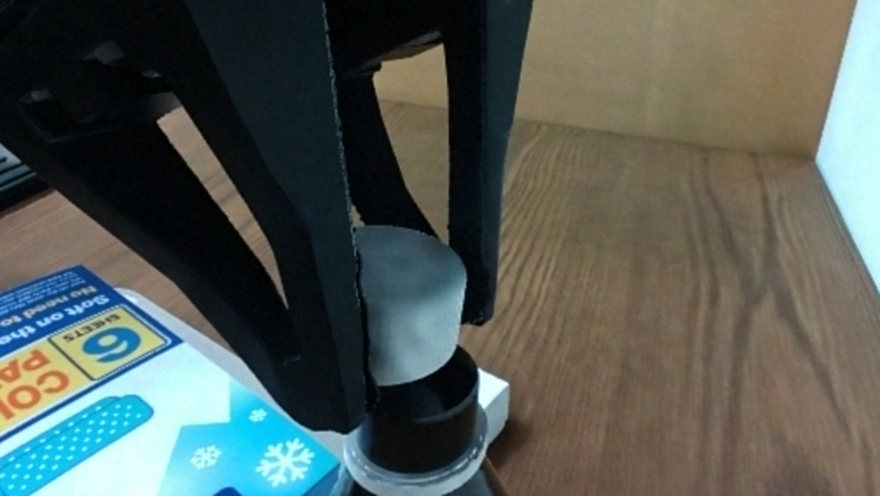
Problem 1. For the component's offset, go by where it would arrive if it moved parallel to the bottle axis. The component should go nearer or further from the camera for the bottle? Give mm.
Further, 1.4 mm.
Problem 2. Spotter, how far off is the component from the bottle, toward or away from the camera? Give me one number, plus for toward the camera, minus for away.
+1.4 mm
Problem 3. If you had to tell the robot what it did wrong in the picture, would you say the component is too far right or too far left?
I'd say it's too far left.
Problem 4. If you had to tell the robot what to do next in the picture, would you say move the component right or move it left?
I'd say move it right.
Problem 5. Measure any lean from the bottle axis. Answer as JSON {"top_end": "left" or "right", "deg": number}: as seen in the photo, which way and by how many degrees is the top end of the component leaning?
{"top_end": "right", "deg": 6}
